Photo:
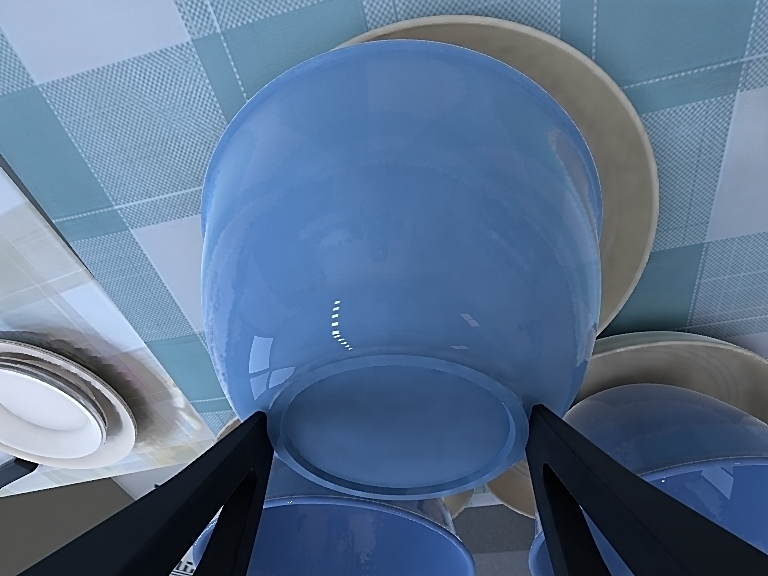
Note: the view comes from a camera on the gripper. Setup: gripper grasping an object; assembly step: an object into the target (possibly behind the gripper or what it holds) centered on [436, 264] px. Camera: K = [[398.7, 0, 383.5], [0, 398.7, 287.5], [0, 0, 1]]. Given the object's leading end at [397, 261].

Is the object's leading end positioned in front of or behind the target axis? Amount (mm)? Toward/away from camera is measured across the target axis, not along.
10.2 mm in front
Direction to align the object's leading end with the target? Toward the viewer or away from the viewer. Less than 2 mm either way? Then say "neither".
away
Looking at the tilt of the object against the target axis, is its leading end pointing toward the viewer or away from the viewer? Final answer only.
toward
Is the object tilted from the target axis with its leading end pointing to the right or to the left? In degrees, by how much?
1° right
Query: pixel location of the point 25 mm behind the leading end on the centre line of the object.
[397, 297]
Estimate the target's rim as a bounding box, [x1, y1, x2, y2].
[232, 22, 653, 400]
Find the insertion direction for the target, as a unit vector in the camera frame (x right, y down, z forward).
[0.03, -0.55, 0.83]
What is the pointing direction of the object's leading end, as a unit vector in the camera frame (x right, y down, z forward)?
[0.03, -0.62, 0.78]
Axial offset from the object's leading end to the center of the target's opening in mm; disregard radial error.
11.7 mm
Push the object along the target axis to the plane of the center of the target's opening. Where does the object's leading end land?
[397, 249]
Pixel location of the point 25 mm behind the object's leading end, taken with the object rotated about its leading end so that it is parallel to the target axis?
[397, 293]
